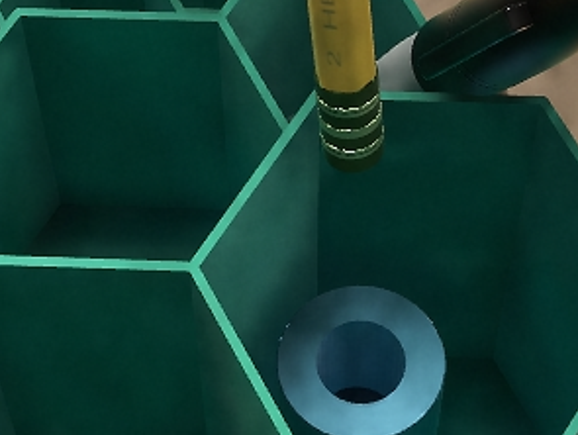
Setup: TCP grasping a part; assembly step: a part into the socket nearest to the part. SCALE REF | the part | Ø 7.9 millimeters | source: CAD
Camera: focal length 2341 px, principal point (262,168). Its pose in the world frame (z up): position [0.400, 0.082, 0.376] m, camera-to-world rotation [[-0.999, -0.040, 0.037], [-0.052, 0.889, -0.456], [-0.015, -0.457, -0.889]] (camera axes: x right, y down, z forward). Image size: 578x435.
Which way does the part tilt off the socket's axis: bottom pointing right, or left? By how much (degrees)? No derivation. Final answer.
right, 6°
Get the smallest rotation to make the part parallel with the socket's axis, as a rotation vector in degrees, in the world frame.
[-14, -6, 0]
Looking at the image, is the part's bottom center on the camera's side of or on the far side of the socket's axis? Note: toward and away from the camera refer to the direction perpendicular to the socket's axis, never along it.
far side
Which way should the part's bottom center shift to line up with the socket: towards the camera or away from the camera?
towards
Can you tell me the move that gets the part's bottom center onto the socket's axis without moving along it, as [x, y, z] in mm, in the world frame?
[-2.3, 6.5, 0.0]
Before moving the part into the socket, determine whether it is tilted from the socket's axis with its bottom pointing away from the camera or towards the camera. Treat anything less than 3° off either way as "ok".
towards
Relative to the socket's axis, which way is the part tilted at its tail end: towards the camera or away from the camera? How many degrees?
away, 14°
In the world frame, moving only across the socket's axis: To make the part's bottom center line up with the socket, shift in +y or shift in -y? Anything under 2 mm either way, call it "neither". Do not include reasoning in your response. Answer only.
+y
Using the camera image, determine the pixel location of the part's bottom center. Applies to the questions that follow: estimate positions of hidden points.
(353,151)
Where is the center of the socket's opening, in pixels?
(360,361)
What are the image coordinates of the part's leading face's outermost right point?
(385,150)
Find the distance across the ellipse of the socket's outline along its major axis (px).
90 px
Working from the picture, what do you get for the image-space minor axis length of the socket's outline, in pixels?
83 px
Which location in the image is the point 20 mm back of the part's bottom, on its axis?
(342,41)
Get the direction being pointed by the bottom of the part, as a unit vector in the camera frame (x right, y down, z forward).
[0.10, 0.65, 0.75]
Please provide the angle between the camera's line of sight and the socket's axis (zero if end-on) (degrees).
23°
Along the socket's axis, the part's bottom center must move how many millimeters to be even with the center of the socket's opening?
53.1 mm
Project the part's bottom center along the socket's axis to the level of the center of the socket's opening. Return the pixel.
(346,319)
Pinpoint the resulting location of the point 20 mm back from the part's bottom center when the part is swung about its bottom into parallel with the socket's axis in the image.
(357,73)
